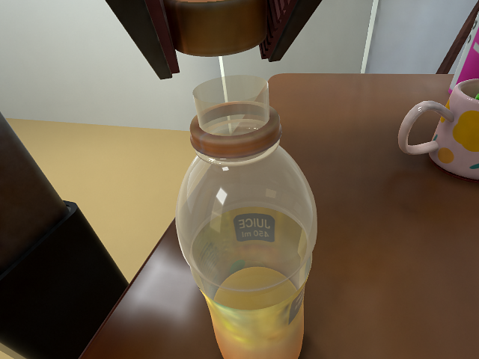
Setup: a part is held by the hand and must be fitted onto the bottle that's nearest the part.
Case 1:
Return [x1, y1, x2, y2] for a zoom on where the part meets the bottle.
[80, 0, 340, 260]
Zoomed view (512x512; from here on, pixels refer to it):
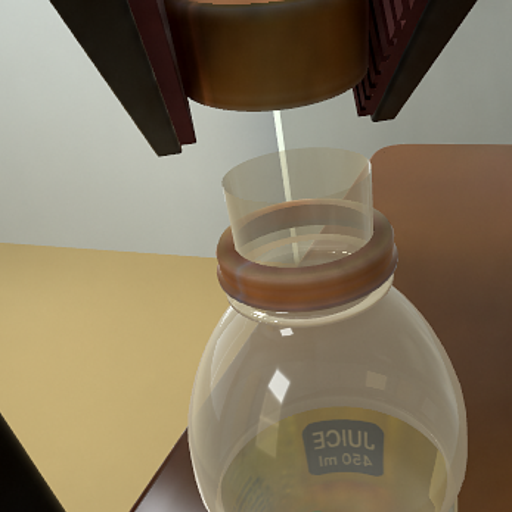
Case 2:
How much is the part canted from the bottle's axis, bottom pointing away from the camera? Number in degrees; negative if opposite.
9
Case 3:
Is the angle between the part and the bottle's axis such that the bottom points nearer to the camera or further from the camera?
further
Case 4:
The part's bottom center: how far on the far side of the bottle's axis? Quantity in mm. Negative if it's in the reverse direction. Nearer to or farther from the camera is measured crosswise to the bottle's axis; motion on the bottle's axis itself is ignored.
9.9
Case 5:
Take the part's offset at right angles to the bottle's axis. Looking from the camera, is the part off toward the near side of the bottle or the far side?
Far side
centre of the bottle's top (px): (303, 232)
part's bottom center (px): (273, 71)
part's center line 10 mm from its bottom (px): (265, 3)
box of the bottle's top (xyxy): [215, 197, 393, 278]
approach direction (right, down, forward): [0.10, 0.78, 0.62]
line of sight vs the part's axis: 71°
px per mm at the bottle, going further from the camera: 2.3
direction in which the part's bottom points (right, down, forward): [0.06, 0.67, 0.74]
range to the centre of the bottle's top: 10.1 cm
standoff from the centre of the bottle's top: 25.6 mm
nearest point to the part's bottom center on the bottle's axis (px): (285, 81)
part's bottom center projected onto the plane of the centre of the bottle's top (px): (291, 212)
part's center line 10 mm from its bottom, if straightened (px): (264, 1)
